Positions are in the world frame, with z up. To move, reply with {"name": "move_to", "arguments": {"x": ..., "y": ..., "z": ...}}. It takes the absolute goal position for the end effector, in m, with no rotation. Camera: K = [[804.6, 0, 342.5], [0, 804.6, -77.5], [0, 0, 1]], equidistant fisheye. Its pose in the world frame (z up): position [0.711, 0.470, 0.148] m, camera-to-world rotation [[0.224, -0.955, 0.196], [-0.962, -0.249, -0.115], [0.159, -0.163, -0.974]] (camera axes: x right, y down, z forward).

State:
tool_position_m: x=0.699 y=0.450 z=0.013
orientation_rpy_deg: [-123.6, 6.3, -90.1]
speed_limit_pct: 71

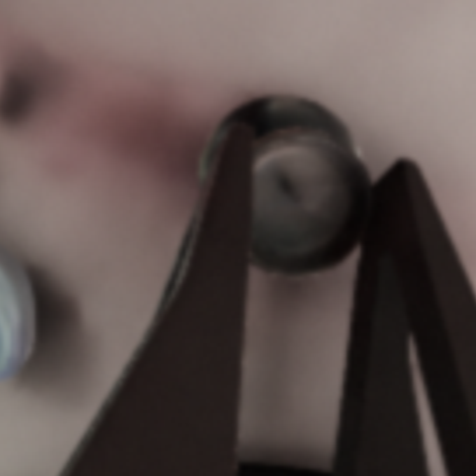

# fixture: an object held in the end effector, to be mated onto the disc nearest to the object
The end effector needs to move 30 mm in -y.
{"name": "move_to", "arguments": {"x": 0.699, "y": 0.420, "z": 0.013}}
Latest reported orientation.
[-123.6, 6.3, -90.1]
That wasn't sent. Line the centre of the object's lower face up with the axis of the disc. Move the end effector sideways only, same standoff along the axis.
{"name": "move_to", "arguments": {"x": 0.702, "y": 0.453, "z": 0.013}}
